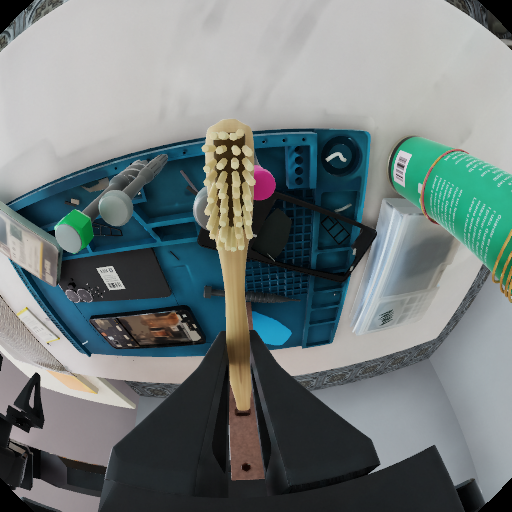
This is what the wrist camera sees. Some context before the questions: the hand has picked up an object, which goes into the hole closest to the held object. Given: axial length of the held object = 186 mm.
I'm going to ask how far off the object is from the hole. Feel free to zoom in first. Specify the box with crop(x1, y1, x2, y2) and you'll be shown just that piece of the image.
crop(190, 360, 290, 460)
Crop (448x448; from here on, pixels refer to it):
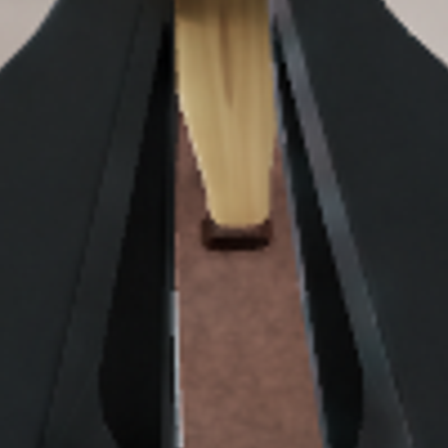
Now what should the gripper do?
It's lined up and straight, so guide it straight in.
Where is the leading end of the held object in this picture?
(240, 219)
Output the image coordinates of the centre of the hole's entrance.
(236, 232)
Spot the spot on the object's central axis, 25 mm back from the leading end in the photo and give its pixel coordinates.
(236, 176)
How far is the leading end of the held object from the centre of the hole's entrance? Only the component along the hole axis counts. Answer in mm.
Can't tell exactly at this size: about 0 to 14 mm. A closer look would help.
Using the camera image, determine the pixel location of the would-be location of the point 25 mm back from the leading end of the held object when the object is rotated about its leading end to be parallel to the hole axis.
(238, 175)
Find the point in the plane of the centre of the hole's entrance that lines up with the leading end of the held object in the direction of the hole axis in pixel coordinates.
(241, 233)
